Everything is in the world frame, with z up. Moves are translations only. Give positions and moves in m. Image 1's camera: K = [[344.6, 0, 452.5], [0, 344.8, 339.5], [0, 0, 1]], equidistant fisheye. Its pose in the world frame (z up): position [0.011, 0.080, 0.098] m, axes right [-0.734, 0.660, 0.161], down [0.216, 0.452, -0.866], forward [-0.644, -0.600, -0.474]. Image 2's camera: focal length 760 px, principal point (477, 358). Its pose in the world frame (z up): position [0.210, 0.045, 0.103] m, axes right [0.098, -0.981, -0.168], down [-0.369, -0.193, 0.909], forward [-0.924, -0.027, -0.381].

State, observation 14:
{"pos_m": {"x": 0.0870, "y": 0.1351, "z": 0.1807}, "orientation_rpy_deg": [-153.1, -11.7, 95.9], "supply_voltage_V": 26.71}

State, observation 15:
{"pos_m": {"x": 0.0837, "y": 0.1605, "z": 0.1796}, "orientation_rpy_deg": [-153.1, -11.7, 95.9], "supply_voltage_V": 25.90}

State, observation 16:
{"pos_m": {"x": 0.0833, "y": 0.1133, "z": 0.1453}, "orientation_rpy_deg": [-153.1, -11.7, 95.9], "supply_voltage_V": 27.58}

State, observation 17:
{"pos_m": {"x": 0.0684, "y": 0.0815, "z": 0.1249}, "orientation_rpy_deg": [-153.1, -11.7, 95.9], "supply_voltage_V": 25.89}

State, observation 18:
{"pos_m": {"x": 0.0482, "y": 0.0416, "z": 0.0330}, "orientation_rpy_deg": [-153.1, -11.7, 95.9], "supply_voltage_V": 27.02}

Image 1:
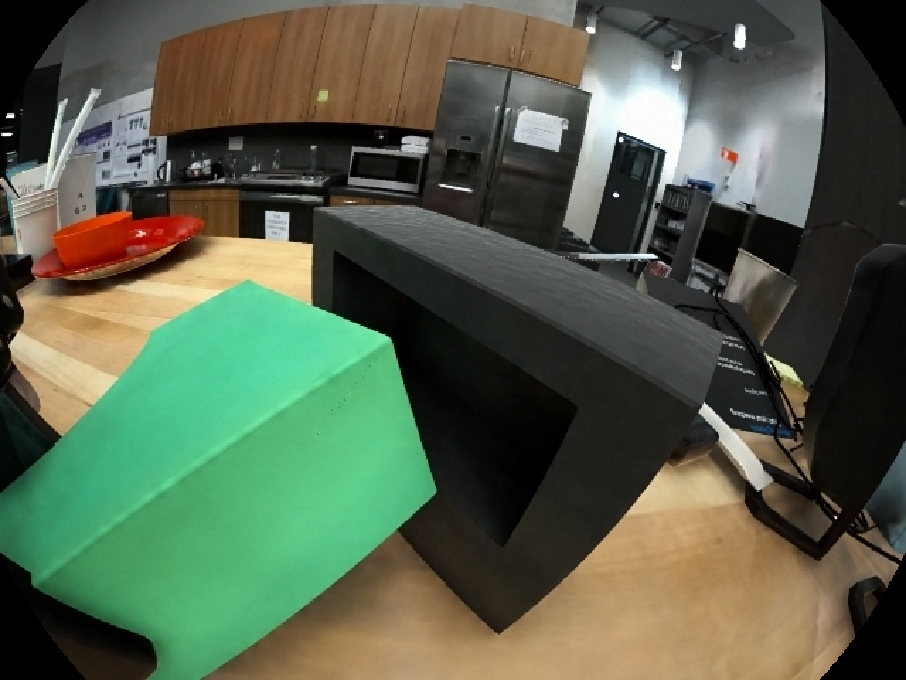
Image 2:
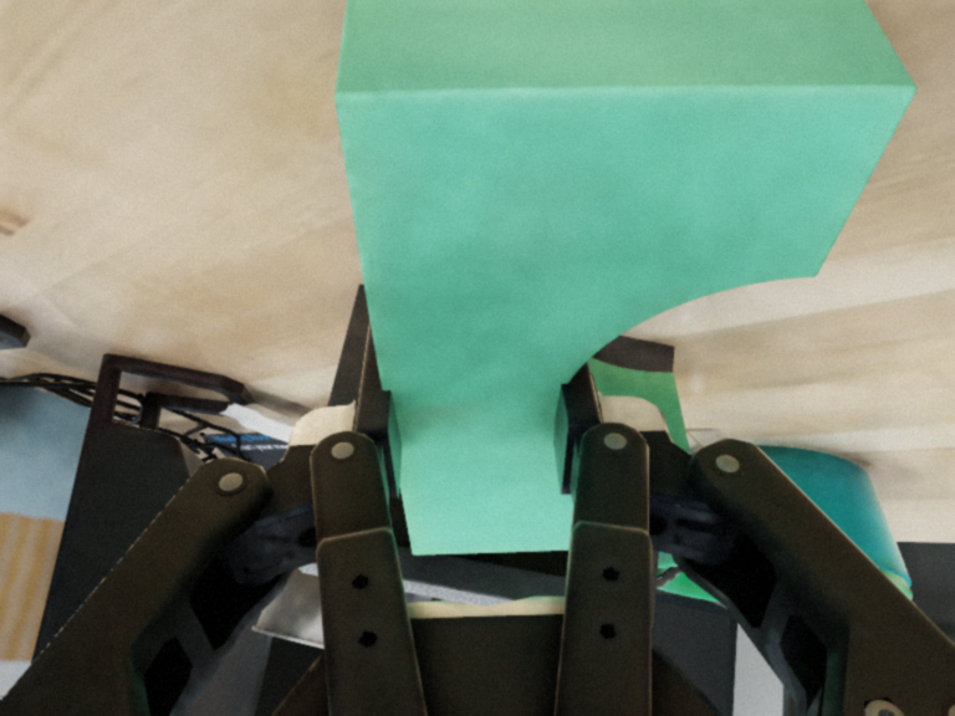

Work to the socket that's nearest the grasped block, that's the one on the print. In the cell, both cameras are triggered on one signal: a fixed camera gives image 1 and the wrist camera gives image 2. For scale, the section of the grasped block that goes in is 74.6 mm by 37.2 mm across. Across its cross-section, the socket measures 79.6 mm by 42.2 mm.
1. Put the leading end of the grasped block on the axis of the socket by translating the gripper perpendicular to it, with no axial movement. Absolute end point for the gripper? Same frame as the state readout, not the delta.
{"x": 0.0482, "y": 0.0570, "z": 0.0328}
